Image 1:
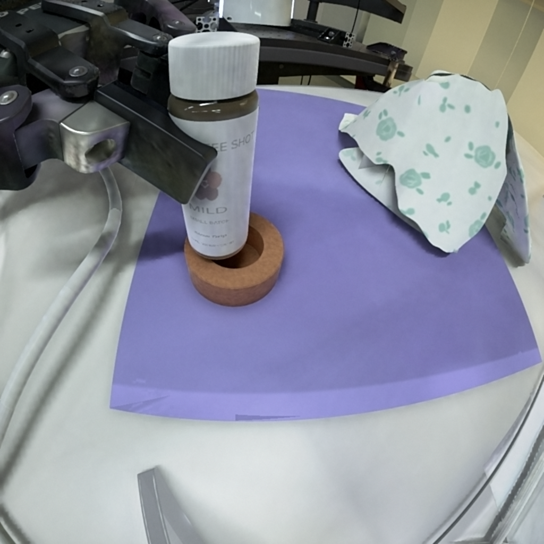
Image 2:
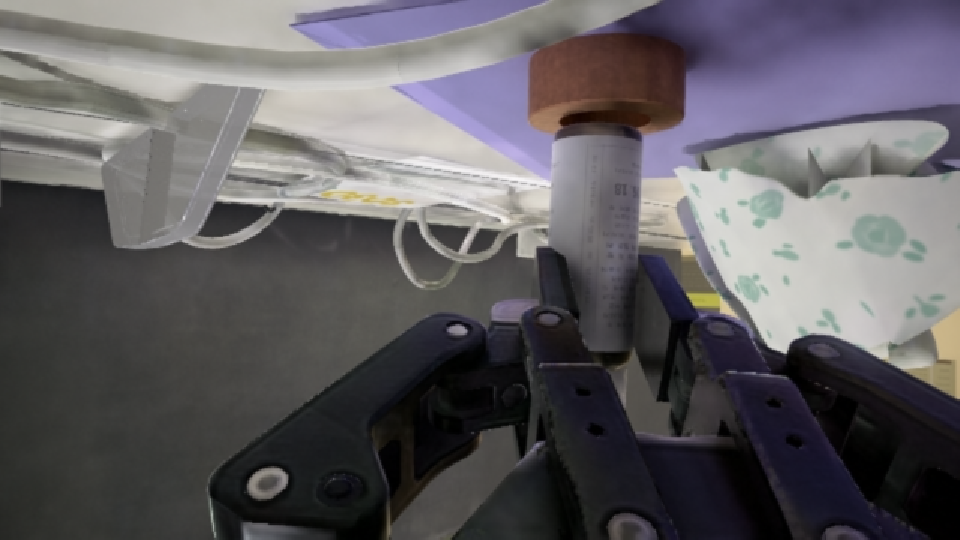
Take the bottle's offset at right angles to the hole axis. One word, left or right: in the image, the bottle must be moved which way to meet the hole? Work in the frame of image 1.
right

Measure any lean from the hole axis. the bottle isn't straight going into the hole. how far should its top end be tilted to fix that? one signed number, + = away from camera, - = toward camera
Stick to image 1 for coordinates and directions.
+1.6°
